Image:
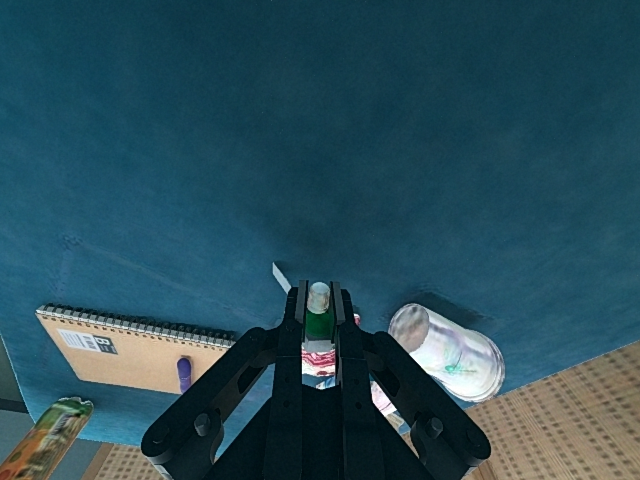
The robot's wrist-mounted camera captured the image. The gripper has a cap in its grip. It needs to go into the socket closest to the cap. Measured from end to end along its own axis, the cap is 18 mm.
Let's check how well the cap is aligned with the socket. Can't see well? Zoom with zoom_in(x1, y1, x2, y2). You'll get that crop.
zoom_in(260, 240, 360, 340)
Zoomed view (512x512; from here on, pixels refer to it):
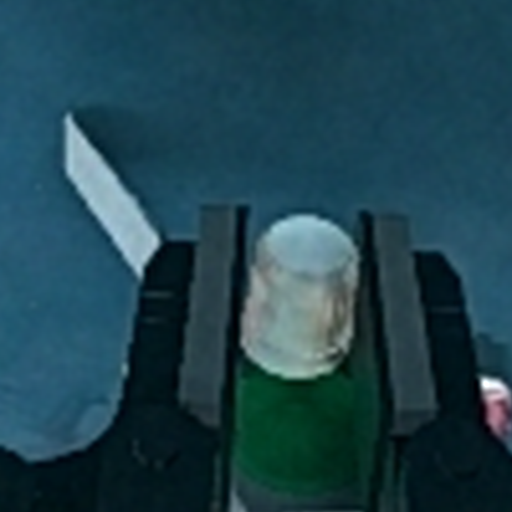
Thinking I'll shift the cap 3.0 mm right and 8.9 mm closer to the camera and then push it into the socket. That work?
No. Tilt the cap's back end 5 deg closer to the camera, pivoting on its leading end. Then make that move, and push it straight in.
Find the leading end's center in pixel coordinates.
(295, 336)
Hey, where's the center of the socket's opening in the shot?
(302, 419)
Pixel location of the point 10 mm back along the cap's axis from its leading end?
(303, 285)
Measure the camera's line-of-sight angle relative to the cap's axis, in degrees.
44
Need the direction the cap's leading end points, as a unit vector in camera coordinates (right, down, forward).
[-0.12, 0.86, 0.49]
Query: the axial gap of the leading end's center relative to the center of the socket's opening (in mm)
6.6
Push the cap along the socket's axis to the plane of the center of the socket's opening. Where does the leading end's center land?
(290, 364)
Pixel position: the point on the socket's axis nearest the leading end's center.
(307, 390)
